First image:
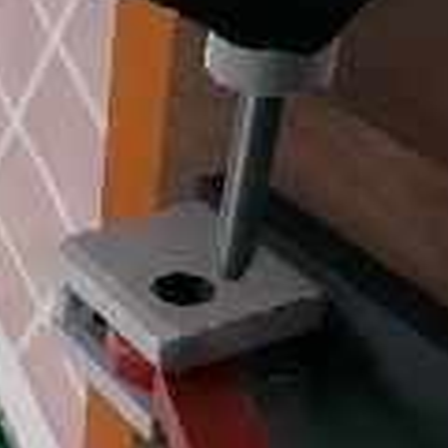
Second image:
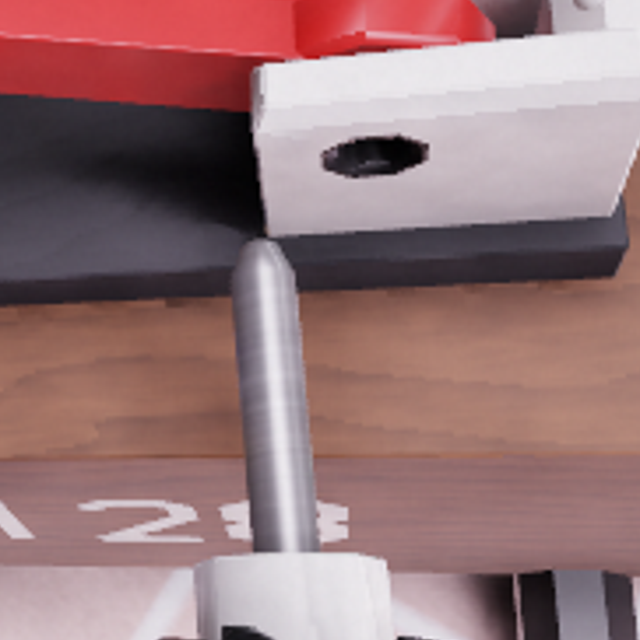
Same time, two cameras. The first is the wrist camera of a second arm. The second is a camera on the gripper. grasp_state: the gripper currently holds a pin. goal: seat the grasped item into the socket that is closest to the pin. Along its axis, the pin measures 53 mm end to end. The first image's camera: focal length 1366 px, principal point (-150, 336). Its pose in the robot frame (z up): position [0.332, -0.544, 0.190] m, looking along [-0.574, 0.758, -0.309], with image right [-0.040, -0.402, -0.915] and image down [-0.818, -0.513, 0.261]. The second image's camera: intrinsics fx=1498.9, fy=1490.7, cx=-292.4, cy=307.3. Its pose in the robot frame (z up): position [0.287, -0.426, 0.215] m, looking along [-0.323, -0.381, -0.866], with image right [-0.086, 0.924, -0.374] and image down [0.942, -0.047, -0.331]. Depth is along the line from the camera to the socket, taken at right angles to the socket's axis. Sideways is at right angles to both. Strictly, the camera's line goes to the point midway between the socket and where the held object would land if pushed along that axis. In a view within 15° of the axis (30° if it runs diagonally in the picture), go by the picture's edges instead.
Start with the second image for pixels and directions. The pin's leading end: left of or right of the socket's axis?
Left
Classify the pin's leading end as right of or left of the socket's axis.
Left
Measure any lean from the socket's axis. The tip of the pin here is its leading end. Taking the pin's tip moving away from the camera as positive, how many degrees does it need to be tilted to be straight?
5°
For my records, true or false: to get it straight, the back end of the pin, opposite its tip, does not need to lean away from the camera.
True
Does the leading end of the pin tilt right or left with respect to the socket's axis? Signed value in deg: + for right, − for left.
-2
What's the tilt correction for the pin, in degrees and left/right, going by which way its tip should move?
2° right
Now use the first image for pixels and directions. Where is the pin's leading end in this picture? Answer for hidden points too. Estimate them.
(230, 277)
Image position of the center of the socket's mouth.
(183, 289)
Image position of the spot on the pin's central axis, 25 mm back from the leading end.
(264, 85)
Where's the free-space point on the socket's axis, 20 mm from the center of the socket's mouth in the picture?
(199, 154)
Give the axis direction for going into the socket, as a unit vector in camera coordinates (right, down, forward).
[0.04, 0.82, 0.57]
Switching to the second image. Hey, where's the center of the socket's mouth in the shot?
(373, 156)
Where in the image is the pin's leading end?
(259, 243)
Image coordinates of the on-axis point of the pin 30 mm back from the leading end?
(291, 612)
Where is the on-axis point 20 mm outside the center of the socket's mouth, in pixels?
(388, 390)
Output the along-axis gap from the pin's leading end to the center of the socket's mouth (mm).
7 mm
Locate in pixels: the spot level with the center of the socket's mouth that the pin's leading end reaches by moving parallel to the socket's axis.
(256, 164)
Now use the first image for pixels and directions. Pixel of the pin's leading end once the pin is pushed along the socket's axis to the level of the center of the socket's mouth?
(223, 325)
